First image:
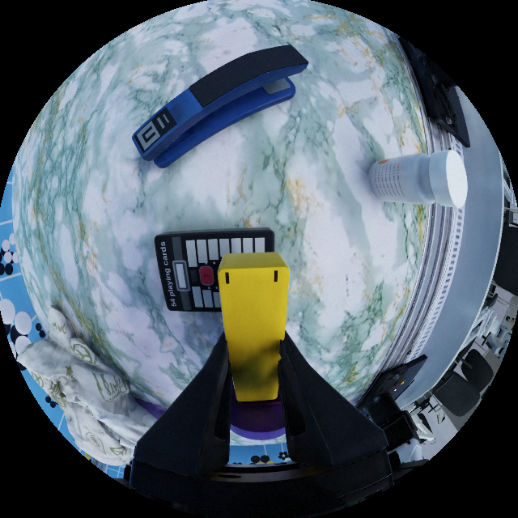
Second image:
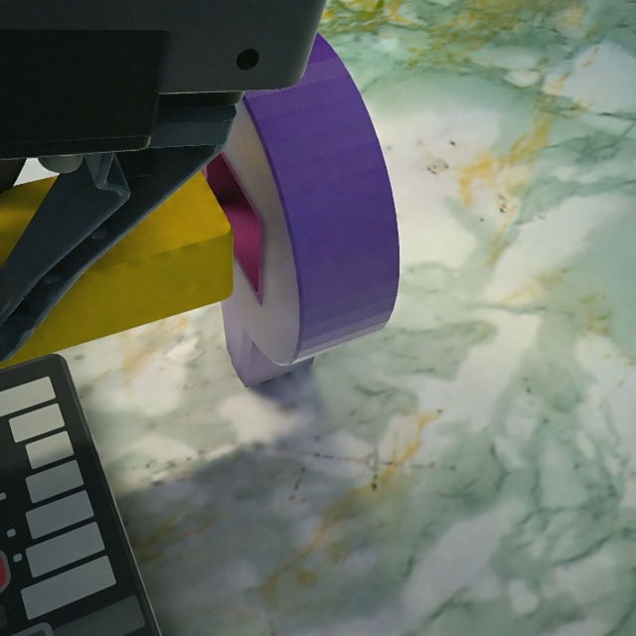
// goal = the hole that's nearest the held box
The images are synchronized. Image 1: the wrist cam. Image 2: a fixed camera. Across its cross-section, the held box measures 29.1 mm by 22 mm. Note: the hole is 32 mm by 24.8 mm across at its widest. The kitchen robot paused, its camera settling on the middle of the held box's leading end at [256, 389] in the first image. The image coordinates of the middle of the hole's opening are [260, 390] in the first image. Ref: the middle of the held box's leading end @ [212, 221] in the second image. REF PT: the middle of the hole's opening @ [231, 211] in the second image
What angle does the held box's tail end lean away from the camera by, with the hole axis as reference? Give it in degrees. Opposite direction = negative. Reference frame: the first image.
-1
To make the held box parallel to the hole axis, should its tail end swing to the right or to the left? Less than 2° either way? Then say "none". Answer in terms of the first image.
none
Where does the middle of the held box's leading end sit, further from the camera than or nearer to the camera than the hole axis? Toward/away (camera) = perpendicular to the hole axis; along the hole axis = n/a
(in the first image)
nearer
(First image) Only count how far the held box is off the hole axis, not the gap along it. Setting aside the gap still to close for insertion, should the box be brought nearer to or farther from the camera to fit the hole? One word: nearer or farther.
farther
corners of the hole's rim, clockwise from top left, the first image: [240, 379], [278, 376], [283, 400], [240, 403]
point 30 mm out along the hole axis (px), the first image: [260, 368]
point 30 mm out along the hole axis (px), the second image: [103, 247]
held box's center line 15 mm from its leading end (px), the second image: [147, 238]
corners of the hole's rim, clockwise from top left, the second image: [204, 125], [259, 221], [258, 295], [208, 202]
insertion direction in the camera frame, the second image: [0.90, -0.31, 0.31]
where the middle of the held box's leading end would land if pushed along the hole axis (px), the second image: [237, 213]
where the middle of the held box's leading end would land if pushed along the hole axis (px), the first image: [256, 393]
